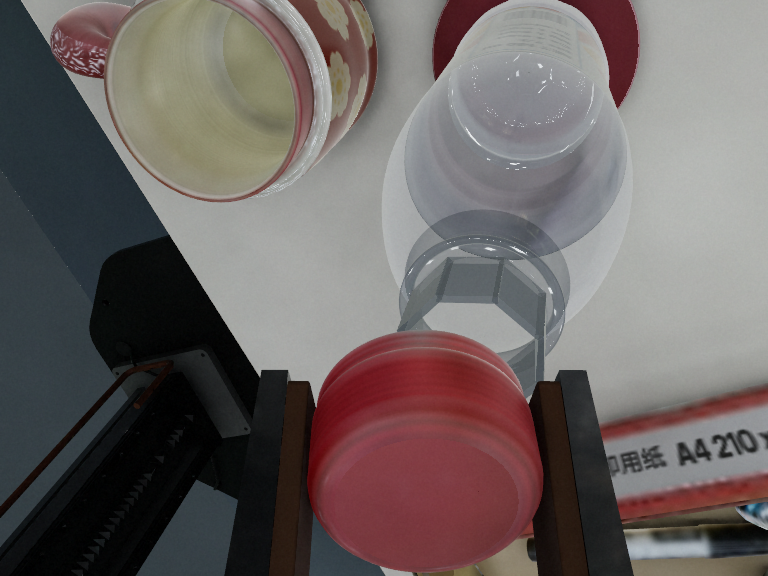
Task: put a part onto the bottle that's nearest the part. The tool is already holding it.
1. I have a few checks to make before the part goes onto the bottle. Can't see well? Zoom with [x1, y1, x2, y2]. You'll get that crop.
[210, 146, 640, 576]
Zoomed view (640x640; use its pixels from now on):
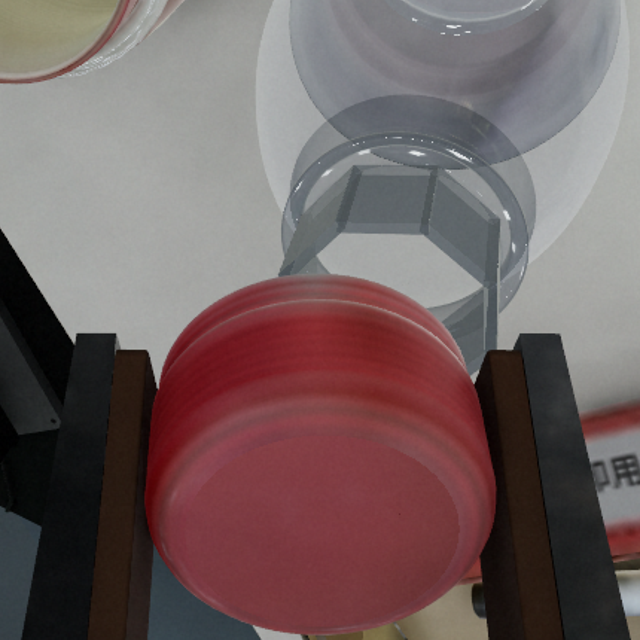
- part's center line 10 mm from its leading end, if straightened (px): (293, 466)
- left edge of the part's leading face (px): (159, 379)
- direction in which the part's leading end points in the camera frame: [0.01, -0.51, 0.86]
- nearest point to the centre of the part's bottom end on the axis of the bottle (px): (365, 415)
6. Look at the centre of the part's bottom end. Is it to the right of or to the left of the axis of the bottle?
left
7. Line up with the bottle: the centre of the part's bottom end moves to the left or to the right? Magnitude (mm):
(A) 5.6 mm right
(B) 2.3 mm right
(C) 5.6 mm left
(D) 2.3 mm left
A
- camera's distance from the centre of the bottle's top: 12.0 cm
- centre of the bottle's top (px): (386, 316)
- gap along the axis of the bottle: 17.6 mm
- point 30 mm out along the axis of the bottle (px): (345, 505)
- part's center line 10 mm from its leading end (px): (317, 469)
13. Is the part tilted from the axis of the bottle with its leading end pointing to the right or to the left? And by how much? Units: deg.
13° left
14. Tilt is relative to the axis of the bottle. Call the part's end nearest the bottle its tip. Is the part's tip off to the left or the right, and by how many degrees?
The left, 13°
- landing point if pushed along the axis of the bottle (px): (340, 301)
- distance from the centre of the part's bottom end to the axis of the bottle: 5.6 mm
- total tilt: 13°
